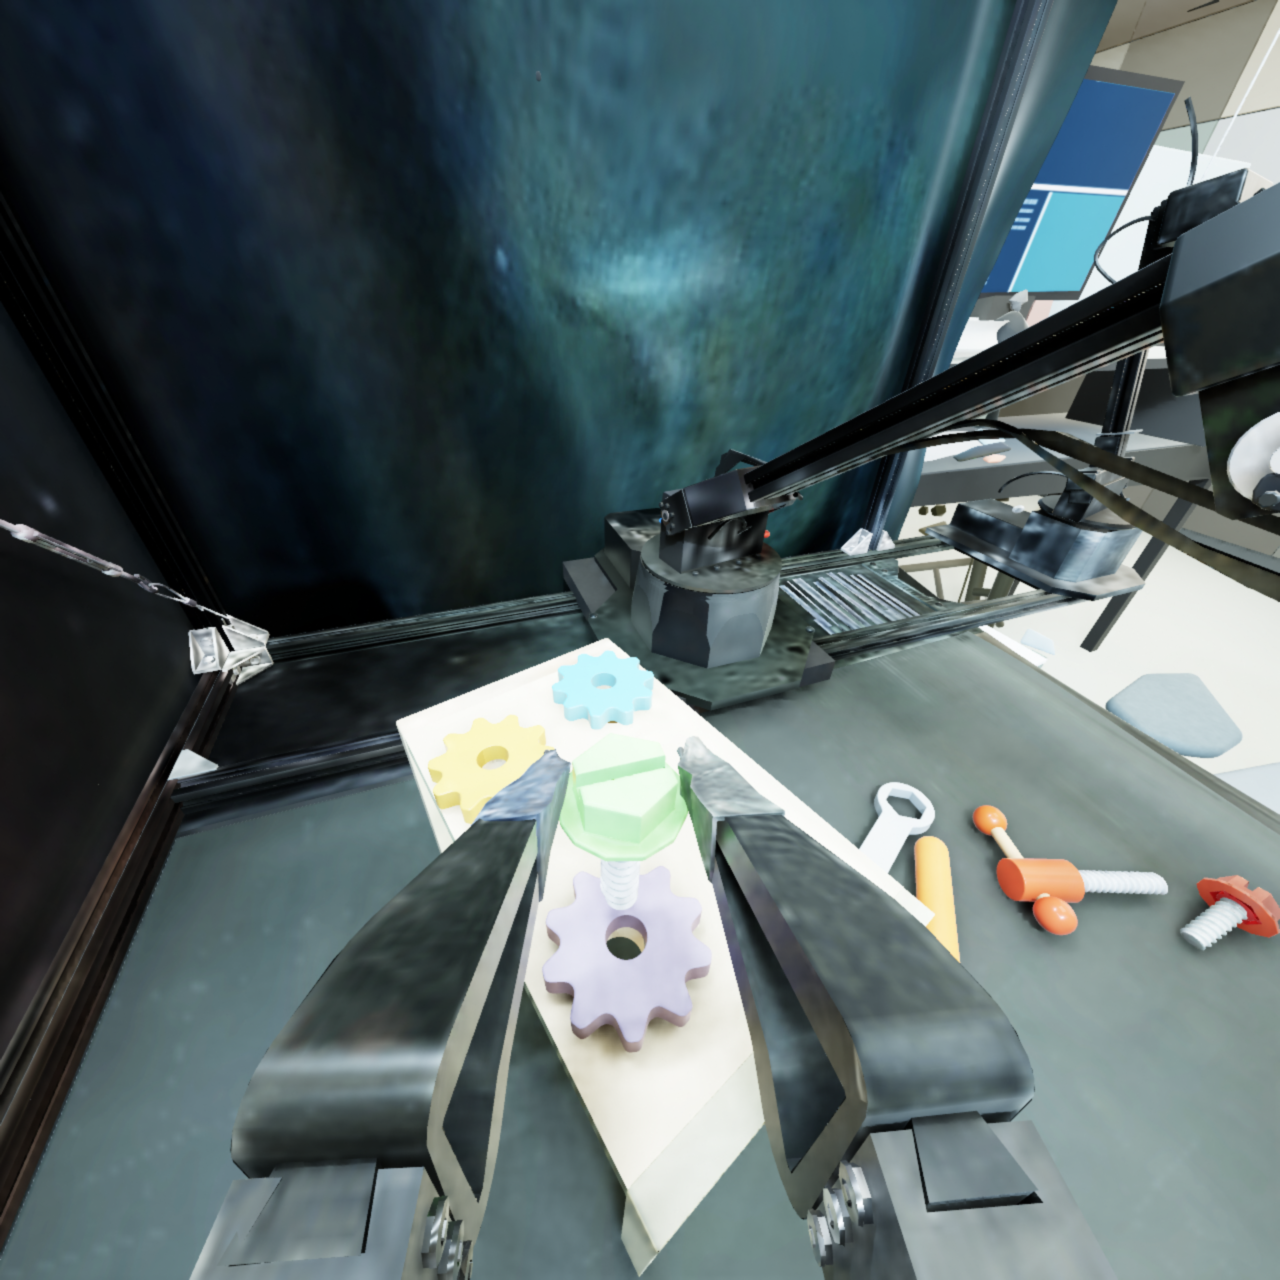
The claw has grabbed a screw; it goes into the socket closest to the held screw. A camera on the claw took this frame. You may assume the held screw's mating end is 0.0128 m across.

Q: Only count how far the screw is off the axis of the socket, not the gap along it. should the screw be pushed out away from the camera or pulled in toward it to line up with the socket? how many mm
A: pulled in toward the camera, 9.0 mm
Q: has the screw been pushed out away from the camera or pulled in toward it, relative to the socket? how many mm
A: pushed out away from the camera, 9.0 mm
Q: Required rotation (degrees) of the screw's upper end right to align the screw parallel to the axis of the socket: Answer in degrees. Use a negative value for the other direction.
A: -1.3
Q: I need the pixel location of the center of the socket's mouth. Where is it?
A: [626, 936]
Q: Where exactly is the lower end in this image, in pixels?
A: [620, 893]
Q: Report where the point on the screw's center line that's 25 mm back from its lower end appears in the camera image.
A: [623, 849]
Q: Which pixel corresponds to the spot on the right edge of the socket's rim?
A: [647, 936]
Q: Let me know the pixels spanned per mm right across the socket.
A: 3.2
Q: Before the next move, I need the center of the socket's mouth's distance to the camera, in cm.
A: 18.4 cm
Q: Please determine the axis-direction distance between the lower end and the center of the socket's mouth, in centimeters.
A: 0.91
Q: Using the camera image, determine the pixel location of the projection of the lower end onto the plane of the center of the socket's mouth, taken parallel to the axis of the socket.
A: [620, 907]
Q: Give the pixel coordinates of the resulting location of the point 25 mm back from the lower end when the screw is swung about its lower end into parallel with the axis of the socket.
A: [621, 848]
